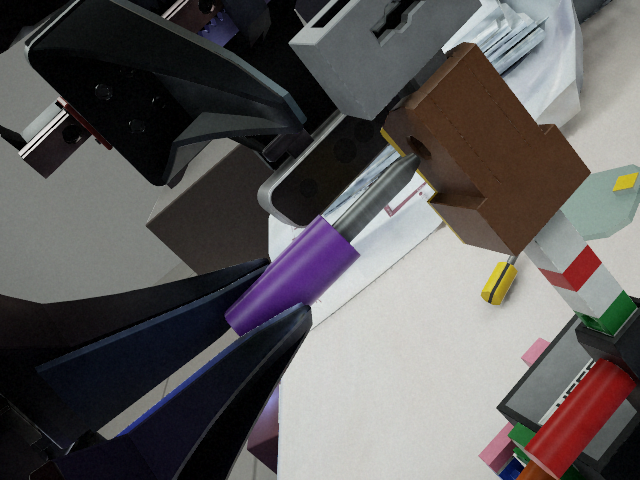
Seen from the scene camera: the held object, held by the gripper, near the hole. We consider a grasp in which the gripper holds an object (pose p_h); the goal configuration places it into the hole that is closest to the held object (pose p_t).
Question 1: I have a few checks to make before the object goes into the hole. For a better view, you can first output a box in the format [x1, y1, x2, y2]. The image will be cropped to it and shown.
[330, 120, 470, 260]
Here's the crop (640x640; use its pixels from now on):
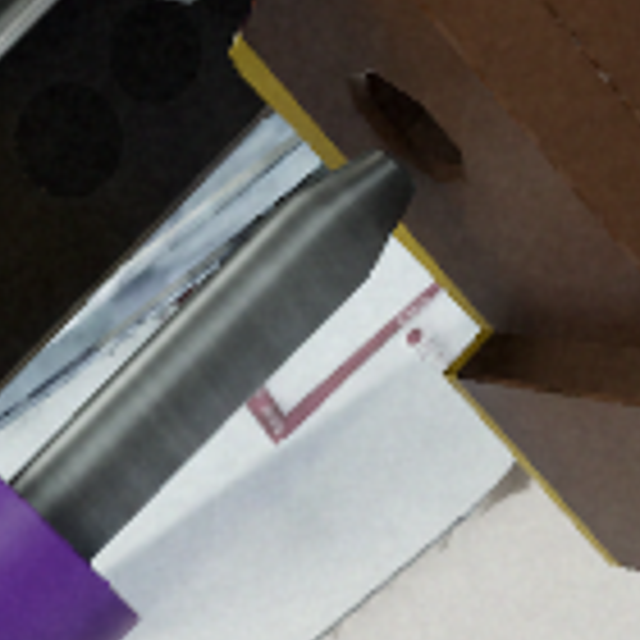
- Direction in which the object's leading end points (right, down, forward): [0.70, -0.71, -0.01]
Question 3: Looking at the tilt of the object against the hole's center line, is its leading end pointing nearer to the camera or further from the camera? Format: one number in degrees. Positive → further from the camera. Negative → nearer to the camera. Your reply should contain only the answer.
-8
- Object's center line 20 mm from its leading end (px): [163, 404]
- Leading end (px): [397, 166]
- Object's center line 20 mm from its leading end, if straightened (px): [174, 405]
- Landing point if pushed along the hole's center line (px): [409, 153]
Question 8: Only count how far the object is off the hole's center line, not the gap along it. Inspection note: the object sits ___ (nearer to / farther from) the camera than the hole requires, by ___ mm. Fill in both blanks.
Farther from, 3 mm
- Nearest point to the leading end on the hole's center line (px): [394, 140]
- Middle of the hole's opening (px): [407, 127]
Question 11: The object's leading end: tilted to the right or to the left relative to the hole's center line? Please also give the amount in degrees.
1 degree right
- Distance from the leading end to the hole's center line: 3 mm
